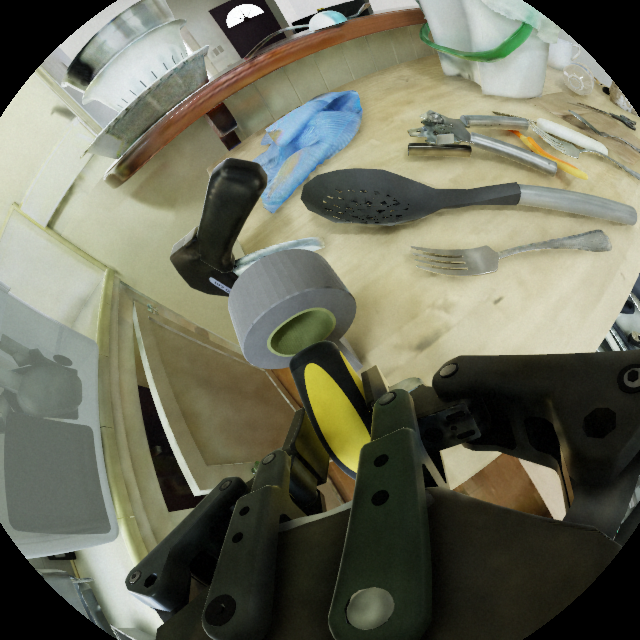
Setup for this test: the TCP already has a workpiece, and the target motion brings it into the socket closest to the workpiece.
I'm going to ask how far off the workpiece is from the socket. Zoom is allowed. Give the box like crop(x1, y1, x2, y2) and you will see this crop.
crop(230, 280, 420, 470)
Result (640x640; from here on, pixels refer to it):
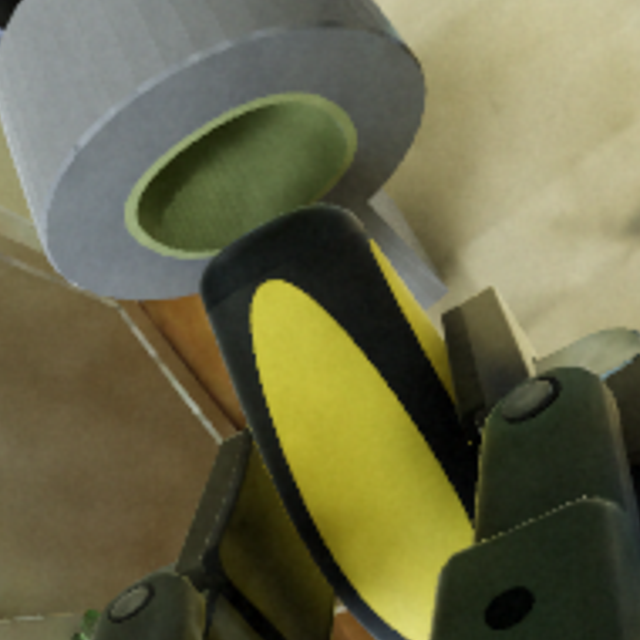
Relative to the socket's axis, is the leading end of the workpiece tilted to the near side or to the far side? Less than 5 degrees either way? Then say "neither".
Near side
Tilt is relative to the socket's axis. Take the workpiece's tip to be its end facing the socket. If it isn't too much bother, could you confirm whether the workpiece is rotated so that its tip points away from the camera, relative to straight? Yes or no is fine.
No
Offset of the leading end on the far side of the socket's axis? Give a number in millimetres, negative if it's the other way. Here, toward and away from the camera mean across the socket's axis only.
7.7
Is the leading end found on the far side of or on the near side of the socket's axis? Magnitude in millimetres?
7.7 mm to the far side
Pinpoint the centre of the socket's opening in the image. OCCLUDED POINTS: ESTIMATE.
(245, 183)
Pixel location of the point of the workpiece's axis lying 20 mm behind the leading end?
(335, 362)
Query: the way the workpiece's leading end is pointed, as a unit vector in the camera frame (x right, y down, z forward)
[-0.46, -0.84, 0.28]
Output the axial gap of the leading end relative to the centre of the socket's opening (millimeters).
3.1
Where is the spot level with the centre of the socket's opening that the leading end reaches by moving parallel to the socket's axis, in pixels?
(255, 211)
